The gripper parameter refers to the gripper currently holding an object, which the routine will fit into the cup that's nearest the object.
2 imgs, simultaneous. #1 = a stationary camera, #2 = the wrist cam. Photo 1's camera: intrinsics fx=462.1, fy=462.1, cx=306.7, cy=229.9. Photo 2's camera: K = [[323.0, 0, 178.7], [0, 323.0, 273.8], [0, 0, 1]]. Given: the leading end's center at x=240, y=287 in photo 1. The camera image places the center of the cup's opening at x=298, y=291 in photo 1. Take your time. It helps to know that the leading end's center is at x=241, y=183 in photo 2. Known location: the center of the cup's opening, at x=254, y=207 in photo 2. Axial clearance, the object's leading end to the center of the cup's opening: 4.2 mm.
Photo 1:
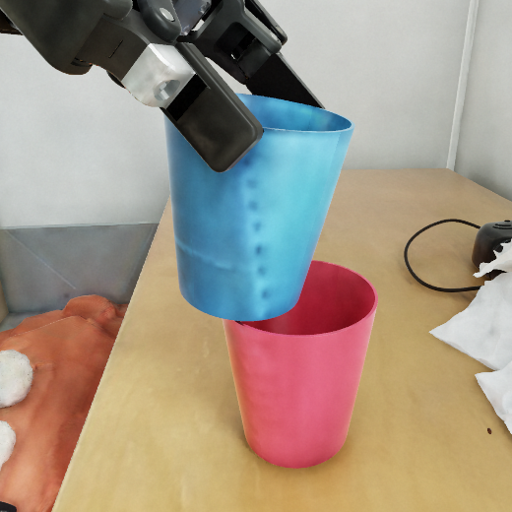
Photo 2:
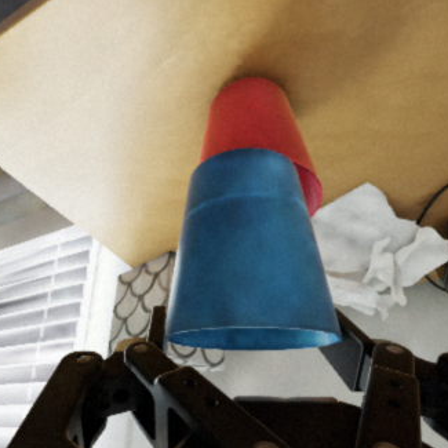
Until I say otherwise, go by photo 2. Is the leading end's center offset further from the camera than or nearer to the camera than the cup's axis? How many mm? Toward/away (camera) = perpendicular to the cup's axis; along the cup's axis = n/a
27.0 mm nearer
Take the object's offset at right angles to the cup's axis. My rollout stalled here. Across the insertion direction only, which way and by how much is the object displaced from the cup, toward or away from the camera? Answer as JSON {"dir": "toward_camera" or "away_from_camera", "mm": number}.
{"dir": "toward_camera", "mm": 27.0}
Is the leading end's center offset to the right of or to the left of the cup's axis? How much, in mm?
6.3 mm left
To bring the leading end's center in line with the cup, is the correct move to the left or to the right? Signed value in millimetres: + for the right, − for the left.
6.3
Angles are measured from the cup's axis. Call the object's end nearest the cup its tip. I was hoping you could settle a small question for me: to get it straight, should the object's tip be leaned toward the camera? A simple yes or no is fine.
No
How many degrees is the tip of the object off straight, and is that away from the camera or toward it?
7.8°, toward the camera
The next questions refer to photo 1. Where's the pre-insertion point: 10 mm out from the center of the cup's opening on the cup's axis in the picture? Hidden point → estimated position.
x=298, y=273
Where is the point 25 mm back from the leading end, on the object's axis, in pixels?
x=246, y=239
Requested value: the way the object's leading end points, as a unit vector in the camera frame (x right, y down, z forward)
[-0.16, 0.91, 0.38]
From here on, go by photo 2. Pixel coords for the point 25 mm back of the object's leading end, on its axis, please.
x=243, y=225
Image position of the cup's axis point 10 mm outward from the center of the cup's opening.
x=255, y=220
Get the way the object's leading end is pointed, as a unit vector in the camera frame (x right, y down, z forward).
[0.03, -0.95, 0.33]
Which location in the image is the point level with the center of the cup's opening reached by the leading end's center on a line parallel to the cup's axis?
x=241, y=177
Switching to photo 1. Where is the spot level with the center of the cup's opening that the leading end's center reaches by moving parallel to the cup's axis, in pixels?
x=240, y=295
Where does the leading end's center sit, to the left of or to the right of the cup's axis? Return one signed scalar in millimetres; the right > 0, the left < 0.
-27.6
